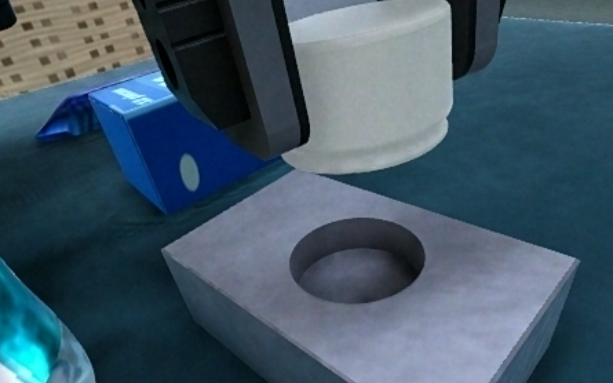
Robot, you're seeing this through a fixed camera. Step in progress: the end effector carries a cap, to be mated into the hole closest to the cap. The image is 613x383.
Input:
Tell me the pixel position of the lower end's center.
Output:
[360, 136]

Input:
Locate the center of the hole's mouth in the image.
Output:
[355, 255]

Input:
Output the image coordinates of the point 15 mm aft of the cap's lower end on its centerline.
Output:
[351, 46]

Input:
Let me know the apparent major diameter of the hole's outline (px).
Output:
136 px

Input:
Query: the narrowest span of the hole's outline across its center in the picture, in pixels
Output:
85 px

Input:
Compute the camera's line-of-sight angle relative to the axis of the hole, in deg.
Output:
51°

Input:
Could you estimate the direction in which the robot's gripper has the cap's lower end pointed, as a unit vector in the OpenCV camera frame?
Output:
[0.19, 0.77, 0.60]

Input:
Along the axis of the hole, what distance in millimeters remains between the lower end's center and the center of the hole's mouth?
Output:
33 mm

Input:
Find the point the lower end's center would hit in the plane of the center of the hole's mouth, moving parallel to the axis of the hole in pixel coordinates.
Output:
[369, 272]

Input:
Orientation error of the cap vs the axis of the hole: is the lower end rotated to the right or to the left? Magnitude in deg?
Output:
right, 3°

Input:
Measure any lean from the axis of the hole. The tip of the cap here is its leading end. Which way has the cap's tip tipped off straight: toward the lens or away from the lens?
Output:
Toward the lens, by 2°.

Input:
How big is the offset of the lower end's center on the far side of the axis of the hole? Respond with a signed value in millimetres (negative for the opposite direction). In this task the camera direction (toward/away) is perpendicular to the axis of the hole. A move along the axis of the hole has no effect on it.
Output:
-7

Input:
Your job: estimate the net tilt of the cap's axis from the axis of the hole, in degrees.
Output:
3°
